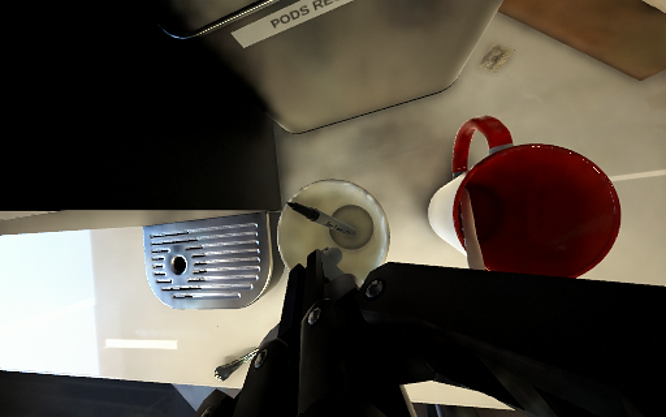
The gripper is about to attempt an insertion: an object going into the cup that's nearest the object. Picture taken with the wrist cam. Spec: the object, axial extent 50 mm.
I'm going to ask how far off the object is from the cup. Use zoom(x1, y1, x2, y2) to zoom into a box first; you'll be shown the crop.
zoom(170, 110, 460, 400)
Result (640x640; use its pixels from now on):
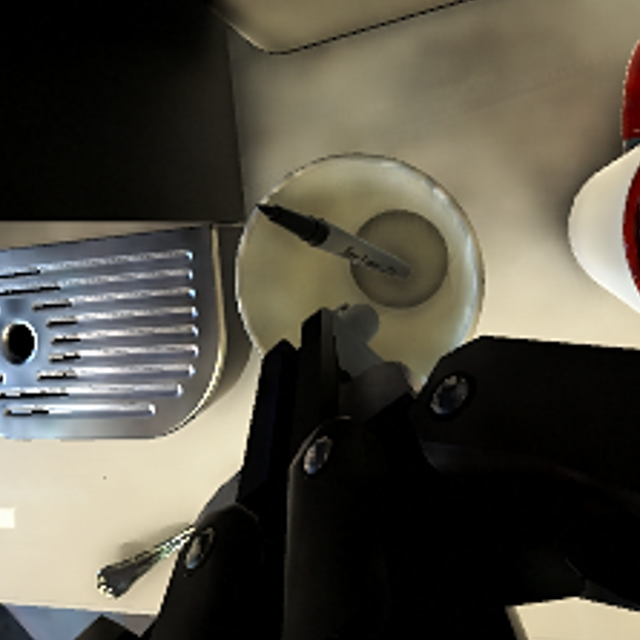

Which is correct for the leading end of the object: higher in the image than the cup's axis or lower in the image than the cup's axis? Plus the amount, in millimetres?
Lower, 11.4 mm

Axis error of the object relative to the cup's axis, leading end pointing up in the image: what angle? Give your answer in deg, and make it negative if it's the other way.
-2.9

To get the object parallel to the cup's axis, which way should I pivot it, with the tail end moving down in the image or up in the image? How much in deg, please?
Down, 2.9°

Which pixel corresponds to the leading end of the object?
(361, 322)

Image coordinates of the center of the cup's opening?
(351, 279)

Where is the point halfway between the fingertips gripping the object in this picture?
(330, 358)

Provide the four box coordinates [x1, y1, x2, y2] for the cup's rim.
[241, 162, 475, 400]

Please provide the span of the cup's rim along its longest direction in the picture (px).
241 px

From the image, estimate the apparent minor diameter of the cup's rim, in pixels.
232 px

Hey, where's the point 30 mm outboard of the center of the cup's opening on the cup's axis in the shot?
(325, 292)

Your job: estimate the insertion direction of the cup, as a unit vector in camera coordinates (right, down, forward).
[0.22, 0.01, 0.97]

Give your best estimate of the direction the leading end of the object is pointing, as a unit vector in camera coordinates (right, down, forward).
[0.20, 0.06, 0.98]

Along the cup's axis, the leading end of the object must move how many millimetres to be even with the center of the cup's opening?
Can't tell exactly from this far: about 4 to 21 mm. A closer look would help.

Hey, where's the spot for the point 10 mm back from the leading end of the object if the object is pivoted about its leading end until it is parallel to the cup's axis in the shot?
(353, 330)

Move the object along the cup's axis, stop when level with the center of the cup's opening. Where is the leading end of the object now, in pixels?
(370, 313)
